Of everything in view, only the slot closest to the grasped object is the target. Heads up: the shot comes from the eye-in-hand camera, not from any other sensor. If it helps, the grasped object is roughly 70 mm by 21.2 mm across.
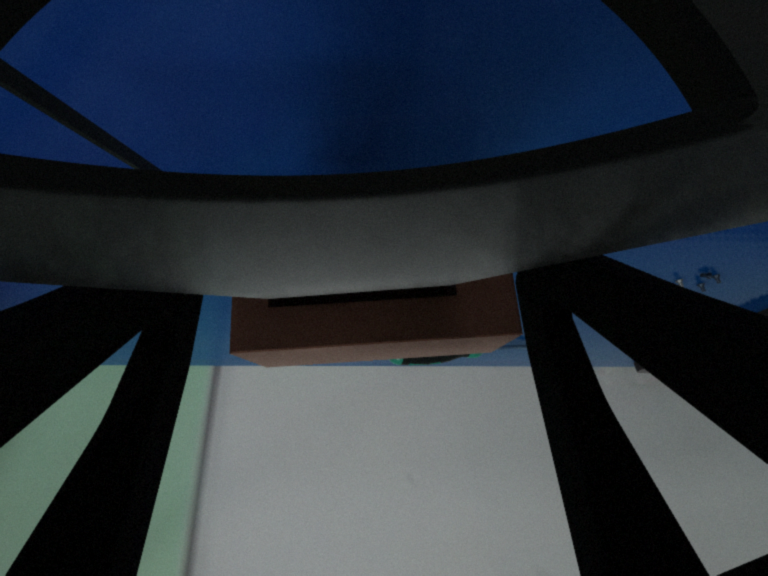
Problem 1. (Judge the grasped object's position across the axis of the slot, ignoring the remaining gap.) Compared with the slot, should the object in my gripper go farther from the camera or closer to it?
It should go farther from the camera.

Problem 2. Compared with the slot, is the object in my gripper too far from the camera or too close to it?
It's too close to the camera.

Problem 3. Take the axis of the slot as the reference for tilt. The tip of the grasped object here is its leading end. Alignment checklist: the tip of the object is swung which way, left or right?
left

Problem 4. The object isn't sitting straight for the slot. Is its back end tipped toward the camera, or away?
Toward

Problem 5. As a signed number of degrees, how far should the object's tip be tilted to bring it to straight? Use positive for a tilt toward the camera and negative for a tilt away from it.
+15°
